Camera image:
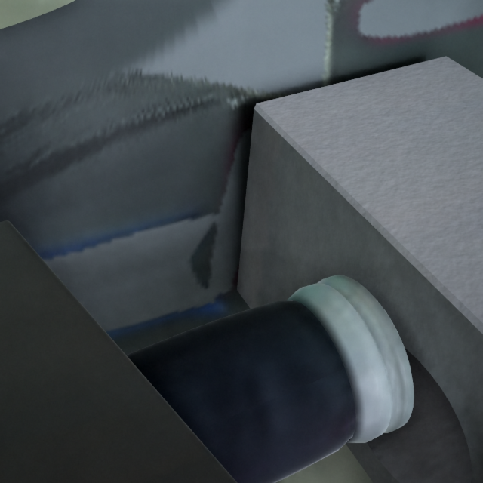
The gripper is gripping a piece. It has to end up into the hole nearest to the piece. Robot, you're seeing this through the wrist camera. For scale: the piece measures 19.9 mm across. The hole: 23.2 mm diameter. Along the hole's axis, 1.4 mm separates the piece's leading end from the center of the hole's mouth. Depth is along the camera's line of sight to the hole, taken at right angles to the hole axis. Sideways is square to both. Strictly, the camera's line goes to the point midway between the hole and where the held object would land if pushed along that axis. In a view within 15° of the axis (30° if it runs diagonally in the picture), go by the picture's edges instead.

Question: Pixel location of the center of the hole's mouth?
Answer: (396, 415)
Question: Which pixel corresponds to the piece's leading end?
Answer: (364, 349)
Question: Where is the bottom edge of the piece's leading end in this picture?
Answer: (403, 425)
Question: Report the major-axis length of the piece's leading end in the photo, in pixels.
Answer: 165
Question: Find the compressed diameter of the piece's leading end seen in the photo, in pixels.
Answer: 73
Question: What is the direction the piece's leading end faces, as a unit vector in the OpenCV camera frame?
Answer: [0.91, -0.28, 0.32]
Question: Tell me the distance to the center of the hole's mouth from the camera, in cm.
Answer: 7.6 cm
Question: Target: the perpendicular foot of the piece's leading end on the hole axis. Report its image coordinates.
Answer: (388, 420)
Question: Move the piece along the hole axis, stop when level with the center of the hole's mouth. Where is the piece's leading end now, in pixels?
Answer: (373, 344)
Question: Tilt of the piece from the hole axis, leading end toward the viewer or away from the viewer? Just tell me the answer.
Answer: toward
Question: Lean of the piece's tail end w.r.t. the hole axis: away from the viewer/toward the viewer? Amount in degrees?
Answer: 3.0 degrees away
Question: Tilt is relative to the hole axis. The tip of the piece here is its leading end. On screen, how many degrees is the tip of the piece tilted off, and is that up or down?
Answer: 3.8°, down
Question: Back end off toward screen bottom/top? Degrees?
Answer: Toward screen top, 3.8°
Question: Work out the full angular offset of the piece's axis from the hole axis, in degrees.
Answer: 4.8
